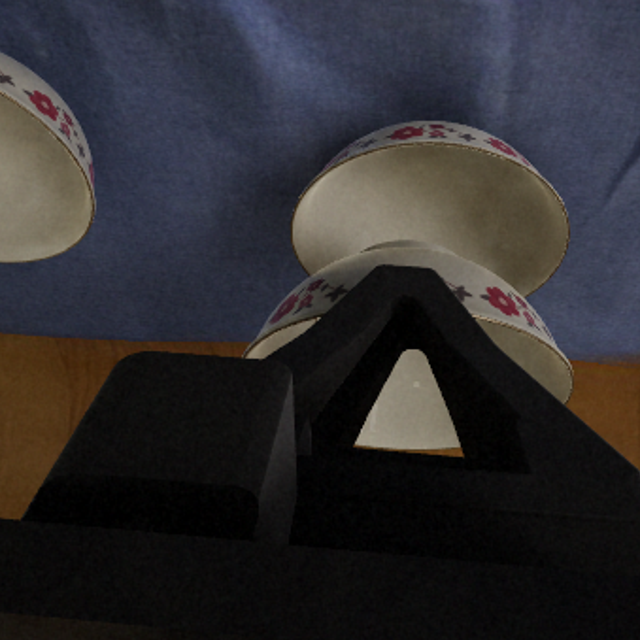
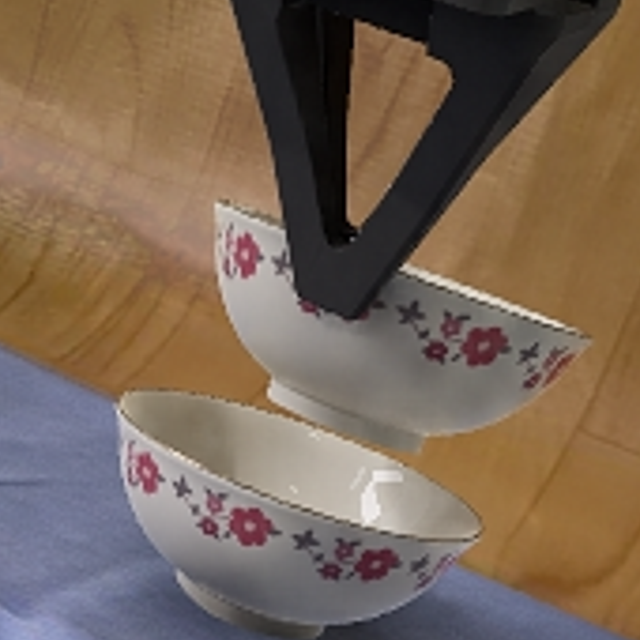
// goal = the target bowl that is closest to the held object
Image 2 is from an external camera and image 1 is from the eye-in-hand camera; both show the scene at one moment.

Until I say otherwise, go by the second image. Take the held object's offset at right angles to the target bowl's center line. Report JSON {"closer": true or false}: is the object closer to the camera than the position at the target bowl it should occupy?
{"closer": true}
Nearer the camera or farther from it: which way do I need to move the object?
Farther from it.
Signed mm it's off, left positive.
-6 mm
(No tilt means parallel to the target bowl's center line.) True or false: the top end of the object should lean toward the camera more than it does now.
True
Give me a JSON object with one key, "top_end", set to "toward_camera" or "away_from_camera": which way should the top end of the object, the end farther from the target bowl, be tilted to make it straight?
{"top_end": "toward_camera"}
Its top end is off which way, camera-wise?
Away from the camera.
